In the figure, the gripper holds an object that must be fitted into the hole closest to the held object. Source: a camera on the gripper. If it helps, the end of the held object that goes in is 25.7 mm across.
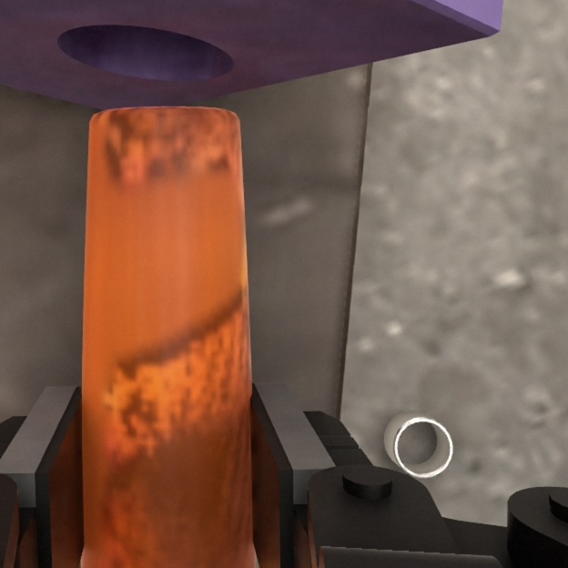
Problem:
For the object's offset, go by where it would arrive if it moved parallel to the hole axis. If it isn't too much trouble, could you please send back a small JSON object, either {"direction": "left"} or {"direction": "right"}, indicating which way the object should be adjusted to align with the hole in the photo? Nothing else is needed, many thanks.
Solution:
{"direction": "left"}
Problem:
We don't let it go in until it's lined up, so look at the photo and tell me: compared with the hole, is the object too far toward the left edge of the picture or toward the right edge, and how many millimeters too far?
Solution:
Toward the right edge, 3.9 mm
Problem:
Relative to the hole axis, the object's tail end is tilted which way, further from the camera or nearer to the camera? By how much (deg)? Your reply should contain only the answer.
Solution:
8° further
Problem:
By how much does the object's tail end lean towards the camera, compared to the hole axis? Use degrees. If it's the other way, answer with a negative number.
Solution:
-8
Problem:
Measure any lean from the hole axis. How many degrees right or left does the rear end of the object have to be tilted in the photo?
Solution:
8° left.
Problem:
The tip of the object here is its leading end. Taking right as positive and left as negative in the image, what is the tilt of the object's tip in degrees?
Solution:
-8°
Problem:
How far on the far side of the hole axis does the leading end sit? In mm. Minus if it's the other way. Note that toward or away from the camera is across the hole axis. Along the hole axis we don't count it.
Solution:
-2.7
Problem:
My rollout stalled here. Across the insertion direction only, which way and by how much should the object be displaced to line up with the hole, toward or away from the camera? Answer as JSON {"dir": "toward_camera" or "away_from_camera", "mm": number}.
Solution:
{"dir": "away_from_camera", "mm": 2.7}
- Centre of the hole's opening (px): [145, 56]
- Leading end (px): [164, 111]
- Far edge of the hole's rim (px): [144, 78]
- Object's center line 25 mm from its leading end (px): [165, 275]
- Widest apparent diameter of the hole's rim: 178 px
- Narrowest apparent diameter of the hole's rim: 51 px
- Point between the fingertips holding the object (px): [166, 459]
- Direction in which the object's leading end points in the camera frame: [-0.01, -1.00, -0.08]
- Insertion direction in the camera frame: [0.13, -0.99, 0.06]
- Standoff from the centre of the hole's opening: 8.8 mm
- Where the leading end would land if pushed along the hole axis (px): [171, 54]
